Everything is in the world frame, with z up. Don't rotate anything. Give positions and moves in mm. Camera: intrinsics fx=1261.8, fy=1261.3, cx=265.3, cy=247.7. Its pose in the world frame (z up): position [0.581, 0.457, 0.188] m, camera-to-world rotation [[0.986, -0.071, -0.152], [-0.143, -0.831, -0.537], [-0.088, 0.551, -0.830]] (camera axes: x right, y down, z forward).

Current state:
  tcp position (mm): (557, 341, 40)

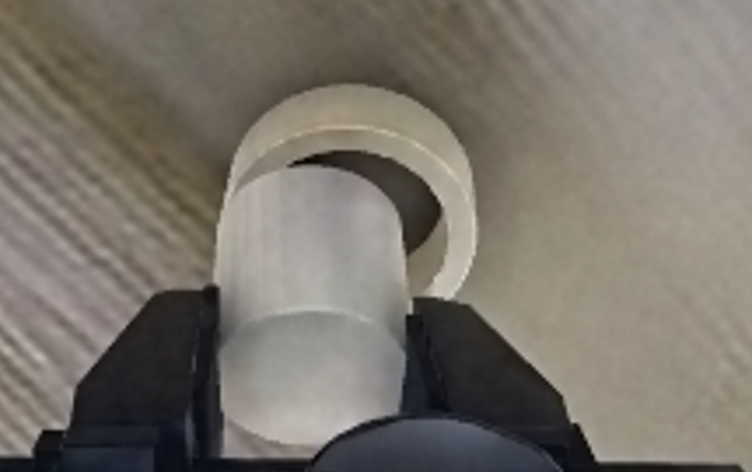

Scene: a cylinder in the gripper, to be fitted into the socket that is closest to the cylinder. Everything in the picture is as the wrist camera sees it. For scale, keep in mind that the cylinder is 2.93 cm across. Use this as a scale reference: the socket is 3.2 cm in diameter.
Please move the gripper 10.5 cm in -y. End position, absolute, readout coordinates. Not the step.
(557, 236, 40)
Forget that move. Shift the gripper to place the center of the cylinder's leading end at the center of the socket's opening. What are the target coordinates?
(562, 337, 35)
